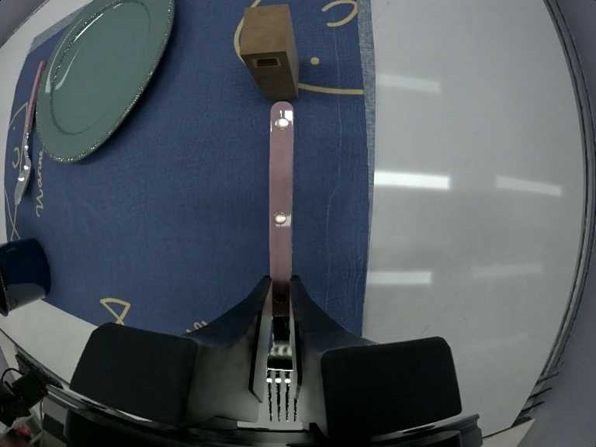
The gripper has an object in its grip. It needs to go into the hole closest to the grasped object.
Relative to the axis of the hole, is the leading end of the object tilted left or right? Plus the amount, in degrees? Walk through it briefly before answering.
Leading end at [282, 102]
50 mm back along its center line: [281, 200]
If it were straight, that would be at [280, 201]
The difference has a component of 1.1 px right
At about 2.01 px/mm, that's 1.1 / 2.01 = 0.5 mm
Its tail end leans asin(0.5 / 50) = 1° that way, so its leading end points left
=> Left, 1°
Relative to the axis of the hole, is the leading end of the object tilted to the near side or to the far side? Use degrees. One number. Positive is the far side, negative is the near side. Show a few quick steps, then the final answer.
If it were straight, the object would be seen about 70° from end-on
It's seen about 77° from end-on
Its tail end leans 77 - 70 = 7° to the far side, so its leading end points to the near side
=> -7
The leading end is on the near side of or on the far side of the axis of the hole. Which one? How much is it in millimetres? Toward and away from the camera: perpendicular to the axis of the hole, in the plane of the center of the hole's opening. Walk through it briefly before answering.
Leading end at [282, 102], hole at [266, 62]
Gap along the axis ≈ 25.3 mm
Pushed straight in, it lands at [284, 60]
Its miss has a component of 2.9 px to the near side
Scale that way ≈ 0.88 px/mm
Offset = 2.9 / 0.88 = 3.3 mm
=> Near side, 3.3 mm
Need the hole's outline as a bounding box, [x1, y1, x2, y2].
[253, 58, 278, 67]
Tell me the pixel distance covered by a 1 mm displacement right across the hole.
1.9
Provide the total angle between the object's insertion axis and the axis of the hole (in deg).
7°
